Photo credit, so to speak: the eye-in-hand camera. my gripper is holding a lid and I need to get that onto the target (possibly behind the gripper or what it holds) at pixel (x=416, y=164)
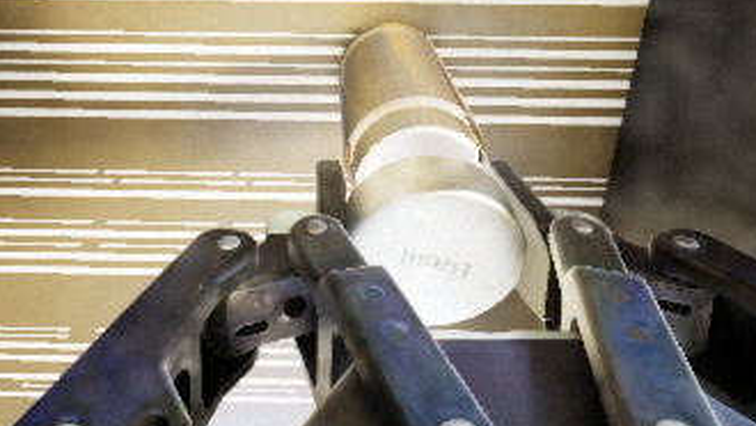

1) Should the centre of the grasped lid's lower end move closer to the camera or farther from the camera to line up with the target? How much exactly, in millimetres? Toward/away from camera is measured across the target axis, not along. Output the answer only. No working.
0 mm
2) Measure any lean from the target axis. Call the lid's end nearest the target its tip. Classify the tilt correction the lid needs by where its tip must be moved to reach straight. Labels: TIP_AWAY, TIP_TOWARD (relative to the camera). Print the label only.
TIP_AWAY
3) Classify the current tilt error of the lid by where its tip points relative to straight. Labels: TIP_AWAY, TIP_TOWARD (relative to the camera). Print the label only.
TIP_TOWARD
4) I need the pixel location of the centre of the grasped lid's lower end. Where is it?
(424, 223)
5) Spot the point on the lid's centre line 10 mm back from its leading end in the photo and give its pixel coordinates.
(431, 252)
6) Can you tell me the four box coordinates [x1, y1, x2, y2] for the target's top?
[346, 101, 485, 221]
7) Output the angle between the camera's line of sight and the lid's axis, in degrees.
44
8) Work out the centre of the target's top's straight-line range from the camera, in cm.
17.6 cm
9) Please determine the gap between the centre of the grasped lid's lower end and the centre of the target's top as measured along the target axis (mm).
27
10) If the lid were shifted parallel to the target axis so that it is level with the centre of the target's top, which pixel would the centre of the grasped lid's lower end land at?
(408, 166)
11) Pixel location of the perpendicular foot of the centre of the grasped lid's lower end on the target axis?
(433, 220)
